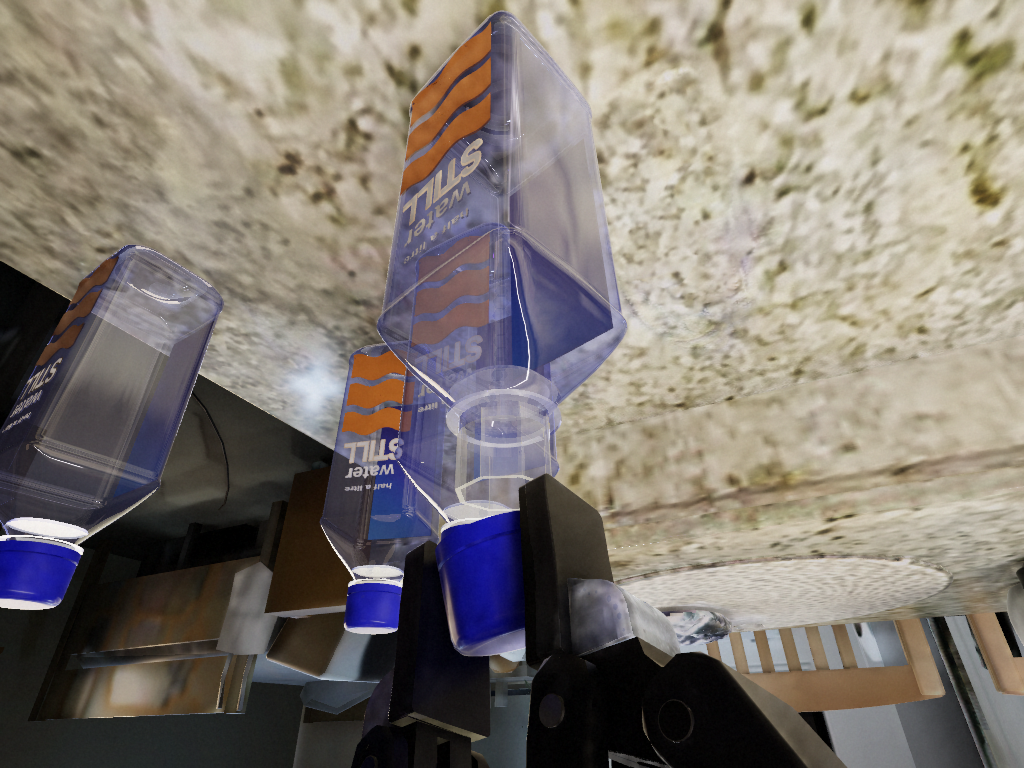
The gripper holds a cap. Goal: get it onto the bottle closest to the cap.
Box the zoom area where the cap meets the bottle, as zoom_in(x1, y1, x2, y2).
zoom_in(430, 390, 710, 670)
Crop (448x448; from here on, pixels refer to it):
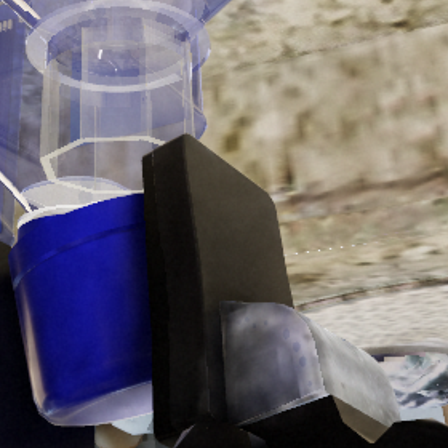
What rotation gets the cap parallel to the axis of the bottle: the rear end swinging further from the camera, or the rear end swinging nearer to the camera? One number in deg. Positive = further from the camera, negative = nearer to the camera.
2
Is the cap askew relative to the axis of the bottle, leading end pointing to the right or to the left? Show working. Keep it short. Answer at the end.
Leading end at (114, 237)
20 mm back along its center line: (148, 379)
If it were straight, that would be at (115, 384)
The difference has a component of 32.7 px to the right
At about 7.4 px/mm, that's 32.7 / 7.4 = 4.4 mm
Its rear end leans asin(4.4 / 20) = 13° that way, so its leading end points to the left
Answer: Left
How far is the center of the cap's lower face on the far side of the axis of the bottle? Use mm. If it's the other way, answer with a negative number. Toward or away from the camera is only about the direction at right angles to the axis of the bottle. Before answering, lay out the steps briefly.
Leading end at (114, 237), bottle at (119, 167)
Gap along the axis ≈ 12.9 mm
Pushed straight on, it lands at (114, 155)
Its miss has a component of 12.2 px nearer to the camera
Scale that way ≈ 2.36 px/mm
Offset = 12.2 / 2.36 = 5.2 mm
Answer: -5.2
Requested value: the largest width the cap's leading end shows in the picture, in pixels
215
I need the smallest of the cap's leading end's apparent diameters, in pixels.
70
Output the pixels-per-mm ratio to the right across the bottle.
6.2
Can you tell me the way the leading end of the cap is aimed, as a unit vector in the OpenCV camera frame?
[-0.24, -0.80, 0.55]
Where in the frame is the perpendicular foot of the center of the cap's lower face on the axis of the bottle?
(120, 247)
